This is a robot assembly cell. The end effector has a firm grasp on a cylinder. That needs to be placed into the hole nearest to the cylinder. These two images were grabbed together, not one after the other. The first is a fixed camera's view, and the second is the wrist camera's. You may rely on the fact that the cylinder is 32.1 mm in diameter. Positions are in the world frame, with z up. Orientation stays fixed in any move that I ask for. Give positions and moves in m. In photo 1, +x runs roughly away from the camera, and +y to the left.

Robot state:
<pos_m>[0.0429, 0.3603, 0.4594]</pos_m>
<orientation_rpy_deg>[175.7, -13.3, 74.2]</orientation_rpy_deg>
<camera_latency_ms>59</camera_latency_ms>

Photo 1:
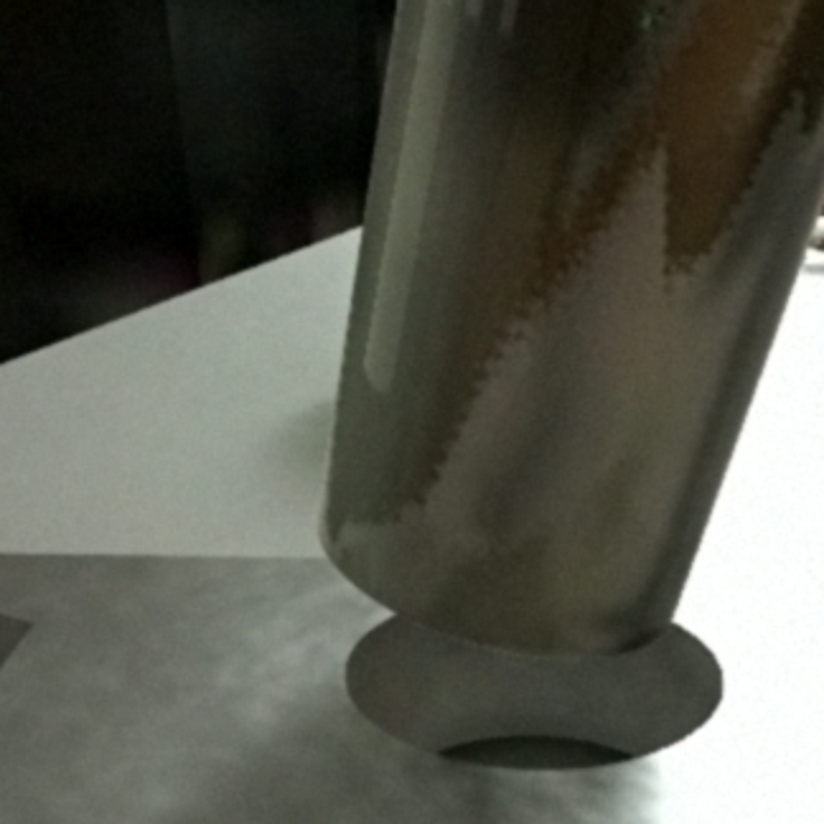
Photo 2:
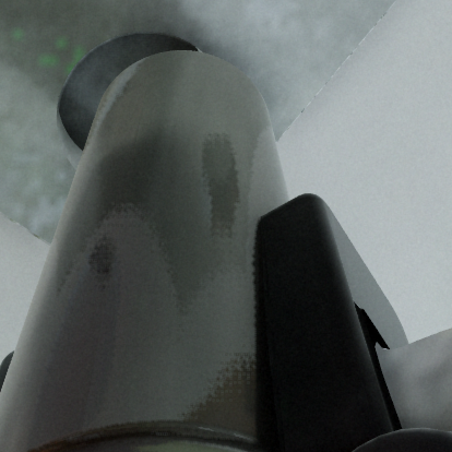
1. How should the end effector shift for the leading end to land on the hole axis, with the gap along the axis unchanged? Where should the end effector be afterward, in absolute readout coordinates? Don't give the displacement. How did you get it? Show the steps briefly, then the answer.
Now at [0.0429, 0.3603, 0.4594]
Move by [-0.0052, -0.0031, 0.0000]
x: 0.0429 - 0.0052 = 0.0377
y: 0.3603 - 0.0031 = 0.3572
z: 0.4594 + 0.0000 = 0.4594
Final answer: [0.0377, 0.3572, 0.4594]

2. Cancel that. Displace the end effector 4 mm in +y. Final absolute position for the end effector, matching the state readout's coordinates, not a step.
[0.0429, 0.3643, 0.4594]
